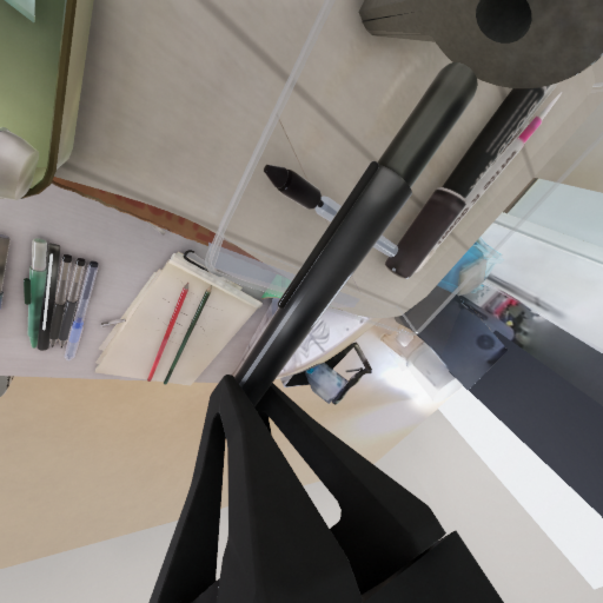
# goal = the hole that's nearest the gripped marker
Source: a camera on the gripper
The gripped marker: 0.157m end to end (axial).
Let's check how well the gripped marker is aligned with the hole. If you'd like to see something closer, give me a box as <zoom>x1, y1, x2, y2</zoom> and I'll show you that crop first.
<zoom>313, 0, 603, 290</zoom>
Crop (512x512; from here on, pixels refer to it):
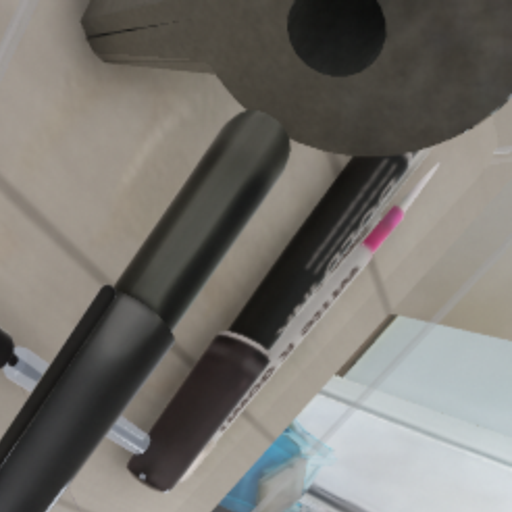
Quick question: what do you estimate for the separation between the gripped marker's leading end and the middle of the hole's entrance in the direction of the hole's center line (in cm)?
0.96
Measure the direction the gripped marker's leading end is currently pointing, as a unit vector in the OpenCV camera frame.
[0.54, -0.79, -0.29]
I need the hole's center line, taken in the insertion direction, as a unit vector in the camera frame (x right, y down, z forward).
[0.52, -0.77, -0.36]
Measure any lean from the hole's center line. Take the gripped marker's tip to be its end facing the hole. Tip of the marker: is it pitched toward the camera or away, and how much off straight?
Away, 5°
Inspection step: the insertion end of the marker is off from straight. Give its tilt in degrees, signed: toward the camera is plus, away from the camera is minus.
-5°
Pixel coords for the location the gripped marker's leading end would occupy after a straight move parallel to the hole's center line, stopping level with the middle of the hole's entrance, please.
(308, 67)
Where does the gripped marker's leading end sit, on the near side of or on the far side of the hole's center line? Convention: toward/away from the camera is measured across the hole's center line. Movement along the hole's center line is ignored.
Far side
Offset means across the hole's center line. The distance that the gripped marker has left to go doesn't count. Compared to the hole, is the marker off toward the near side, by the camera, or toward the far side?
Toward the far side, 7.2 mm.
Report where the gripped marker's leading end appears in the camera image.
(262, 135)
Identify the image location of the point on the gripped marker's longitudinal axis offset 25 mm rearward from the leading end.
(161, 282)
